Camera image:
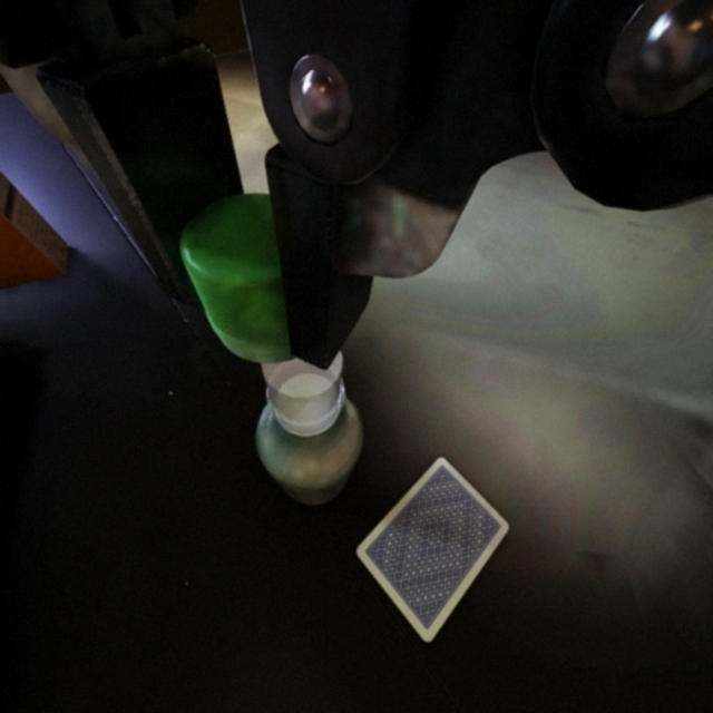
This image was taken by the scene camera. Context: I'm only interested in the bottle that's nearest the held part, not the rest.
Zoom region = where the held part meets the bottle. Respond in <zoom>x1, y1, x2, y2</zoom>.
<zoom>170, 210, 440, 480</zoom>
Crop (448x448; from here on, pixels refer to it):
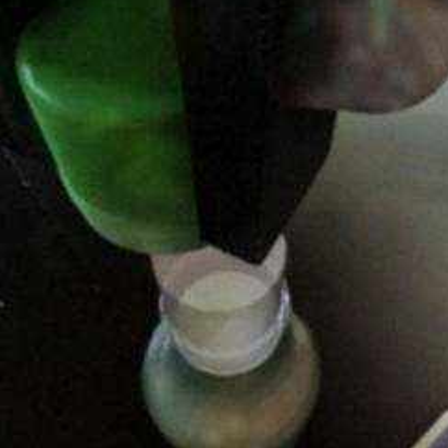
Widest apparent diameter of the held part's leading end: 186 px
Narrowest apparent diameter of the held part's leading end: 141 px
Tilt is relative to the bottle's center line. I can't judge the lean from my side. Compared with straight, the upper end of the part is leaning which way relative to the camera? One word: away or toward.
away
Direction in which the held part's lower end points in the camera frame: [-0.09, 0.53, 0.84]
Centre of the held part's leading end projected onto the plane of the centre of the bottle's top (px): (182, 224)
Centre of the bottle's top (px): (220, 249)
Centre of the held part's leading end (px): (172, 178)
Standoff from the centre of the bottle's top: 12.6 mm
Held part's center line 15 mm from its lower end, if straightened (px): (155, 100)
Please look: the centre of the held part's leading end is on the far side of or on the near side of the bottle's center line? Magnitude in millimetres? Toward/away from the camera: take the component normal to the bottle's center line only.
5.5 mm to the far side
